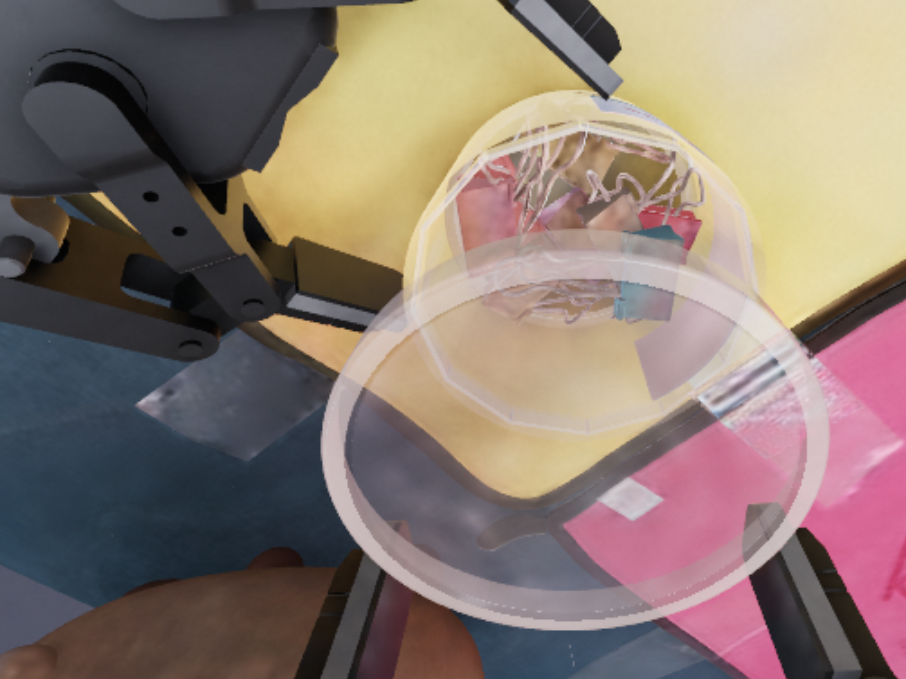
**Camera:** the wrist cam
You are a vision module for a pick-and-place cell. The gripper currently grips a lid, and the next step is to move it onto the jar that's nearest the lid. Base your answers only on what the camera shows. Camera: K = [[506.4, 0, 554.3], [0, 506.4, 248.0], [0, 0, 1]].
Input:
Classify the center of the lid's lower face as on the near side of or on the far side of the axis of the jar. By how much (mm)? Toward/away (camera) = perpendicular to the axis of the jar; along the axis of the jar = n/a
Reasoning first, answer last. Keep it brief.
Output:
Leading end at [573, 443], jar at [585, 301]
Gap along the axis ≈ 33.1 mm
Pushed straight on, it lands at [565, 352]
Its miss has a component of 48.4 px to the far side
Scale that way ≈ 3.17 px/mm
Offset = 48.4 / 3.17 = 15.3 mm
Answer: 15.3 mm to the far side
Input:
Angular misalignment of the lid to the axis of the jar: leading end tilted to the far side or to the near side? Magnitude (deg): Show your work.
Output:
Leading end at [573, 443]
10 mm back along its center line: [576, 482]
If it were straight, that would be at [577, 481]
The difference has a component of 0.1 px to the far side
At about 3.7 px/mm, that's 0.1 / 3.7 = 0.0 mm
Its back end leans asin(0.0 / 10) = 0° that way
Answer: 0°
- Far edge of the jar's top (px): [600, 432]
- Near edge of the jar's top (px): [565, 129]
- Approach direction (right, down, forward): [-0.03, -0.40, 0.92]
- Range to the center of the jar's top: 13.4 cm
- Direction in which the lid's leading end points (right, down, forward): [-0.01, -0.41, 0.91]
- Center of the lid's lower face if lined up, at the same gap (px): [599, 382]
